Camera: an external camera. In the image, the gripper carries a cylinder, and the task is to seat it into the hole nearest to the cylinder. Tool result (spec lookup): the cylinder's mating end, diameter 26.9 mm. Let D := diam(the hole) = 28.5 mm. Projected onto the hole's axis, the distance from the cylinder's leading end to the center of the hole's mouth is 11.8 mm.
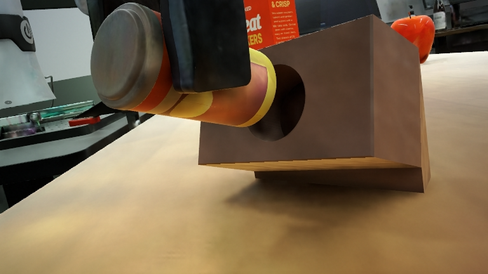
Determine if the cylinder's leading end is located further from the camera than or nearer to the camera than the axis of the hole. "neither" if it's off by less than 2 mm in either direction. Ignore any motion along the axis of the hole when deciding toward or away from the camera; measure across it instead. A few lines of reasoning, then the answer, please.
Leading end at [246, 88], hole at [272, 102]
Gap along the axis ≈ 11.8 mm
Pushed straight in, it lands at [268, 96]
Its miss has a component of 5.8 px further from the camera
Scale that way ≈ 2.02 px/mm
Offset = 5.8 / 2.02 = 2.9 mm
Final answer: further
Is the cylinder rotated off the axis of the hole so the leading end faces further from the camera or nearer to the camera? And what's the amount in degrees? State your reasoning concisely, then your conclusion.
If it were straight, the cylinder would be seen about 47° from end-on
It's seen about 43° from end-on
Its rear end leans 47 - 43 = 4° nearer to the camera, so its leading end points further from the camera
Final answer: 4° further
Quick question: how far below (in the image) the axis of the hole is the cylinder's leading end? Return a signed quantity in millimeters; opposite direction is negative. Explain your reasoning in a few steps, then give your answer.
Leading end at [246, 88], hole at [272, 102]
Gap along the axis ≈ 11.8 mm
Pushed straight in, it lands at [268, 96]
Its miss has a component of 5.2 px toward the top of the picture
Scale that way ≈ 2.78 px/mm
Offset = 5.2 / 2.78 = 1.9 mm
Final answer: -1.9
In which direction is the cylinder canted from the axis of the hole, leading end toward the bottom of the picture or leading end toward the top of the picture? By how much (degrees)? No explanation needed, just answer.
2° up
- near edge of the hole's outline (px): [302, 112]
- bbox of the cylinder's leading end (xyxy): [218, 50, 277, 127]
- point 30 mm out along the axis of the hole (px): [209, 83]
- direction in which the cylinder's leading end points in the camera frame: [0.66, 0.08, 0.75]
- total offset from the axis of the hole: 3.4 mm
